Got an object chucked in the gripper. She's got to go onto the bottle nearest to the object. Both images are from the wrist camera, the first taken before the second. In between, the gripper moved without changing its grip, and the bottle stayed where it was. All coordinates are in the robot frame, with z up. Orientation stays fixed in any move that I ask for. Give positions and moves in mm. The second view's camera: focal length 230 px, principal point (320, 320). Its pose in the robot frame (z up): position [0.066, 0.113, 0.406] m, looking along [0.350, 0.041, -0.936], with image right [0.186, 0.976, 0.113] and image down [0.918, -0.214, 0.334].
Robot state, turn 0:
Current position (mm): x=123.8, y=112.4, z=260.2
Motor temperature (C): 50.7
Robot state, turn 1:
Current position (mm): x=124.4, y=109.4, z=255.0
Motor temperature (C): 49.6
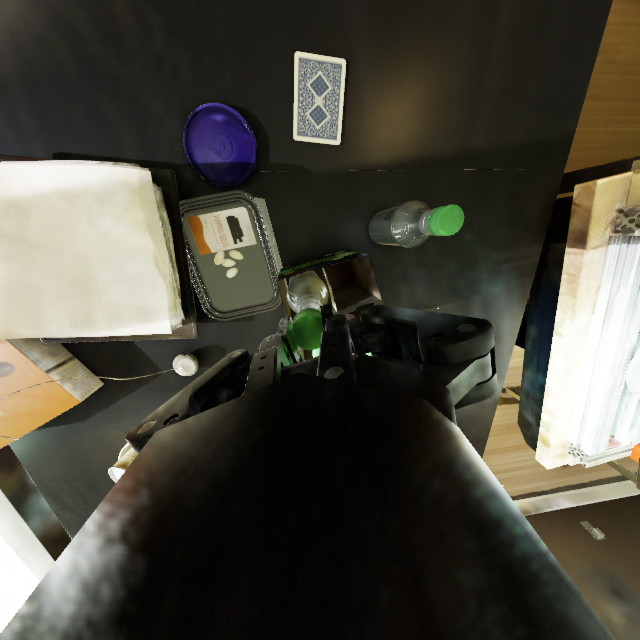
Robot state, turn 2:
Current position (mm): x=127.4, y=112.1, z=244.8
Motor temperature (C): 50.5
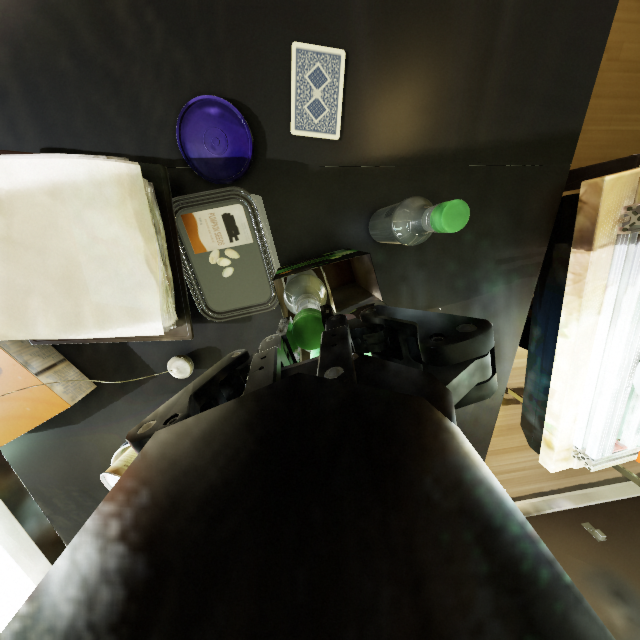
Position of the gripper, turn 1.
x=124.4, y=109.4, z=255.0
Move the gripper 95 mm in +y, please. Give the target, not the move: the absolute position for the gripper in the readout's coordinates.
x=127.4, y=207.1, z=244.8
